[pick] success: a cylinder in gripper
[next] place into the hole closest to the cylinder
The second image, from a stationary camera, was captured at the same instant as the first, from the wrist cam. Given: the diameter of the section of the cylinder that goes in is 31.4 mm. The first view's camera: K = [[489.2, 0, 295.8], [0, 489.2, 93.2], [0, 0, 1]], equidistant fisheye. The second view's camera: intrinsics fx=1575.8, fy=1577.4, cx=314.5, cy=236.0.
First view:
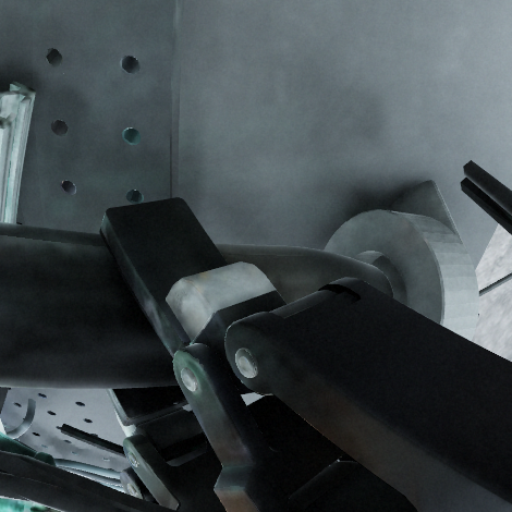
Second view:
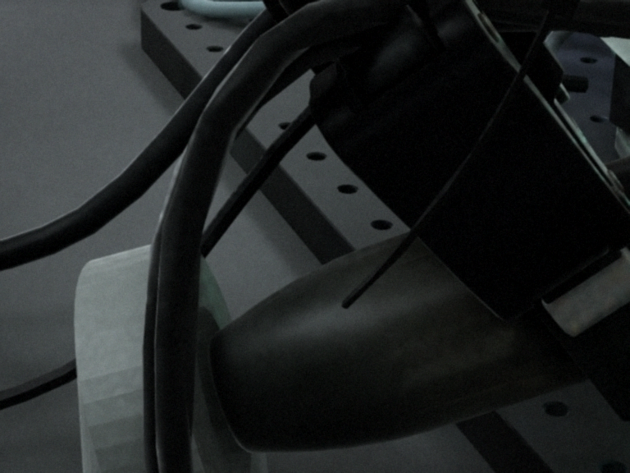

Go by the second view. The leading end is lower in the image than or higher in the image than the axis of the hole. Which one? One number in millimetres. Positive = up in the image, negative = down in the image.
-0.5
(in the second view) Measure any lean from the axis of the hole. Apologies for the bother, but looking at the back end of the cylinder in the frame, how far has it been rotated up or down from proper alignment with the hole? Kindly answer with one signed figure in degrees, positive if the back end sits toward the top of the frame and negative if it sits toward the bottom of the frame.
+4°
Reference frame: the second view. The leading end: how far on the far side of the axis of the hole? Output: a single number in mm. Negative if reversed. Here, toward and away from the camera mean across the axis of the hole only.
-2.6
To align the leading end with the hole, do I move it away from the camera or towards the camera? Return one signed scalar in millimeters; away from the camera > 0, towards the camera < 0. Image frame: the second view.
+2.6
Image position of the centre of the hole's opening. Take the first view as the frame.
(367, 302)
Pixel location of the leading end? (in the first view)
(370, 300)
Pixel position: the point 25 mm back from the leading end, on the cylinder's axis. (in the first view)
(312, 306)
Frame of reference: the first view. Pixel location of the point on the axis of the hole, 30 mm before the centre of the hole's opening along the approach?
(297, 302)
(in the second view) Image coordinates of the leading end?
(227, 395)
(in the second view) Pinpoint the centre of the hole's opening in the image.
(223, 394)
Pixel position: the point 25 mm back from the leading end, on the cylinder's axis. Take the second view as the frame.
(343, 356)
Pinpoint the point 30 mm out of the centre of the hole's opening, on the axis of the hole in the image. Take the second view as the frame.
(365, 357)
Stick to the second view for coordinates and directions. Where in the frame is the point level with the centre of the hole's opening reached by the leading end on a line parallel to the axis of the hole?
(221, 396)
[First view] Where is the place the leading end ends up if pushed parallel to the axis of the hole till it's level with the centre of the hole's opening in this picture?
(373, 300)
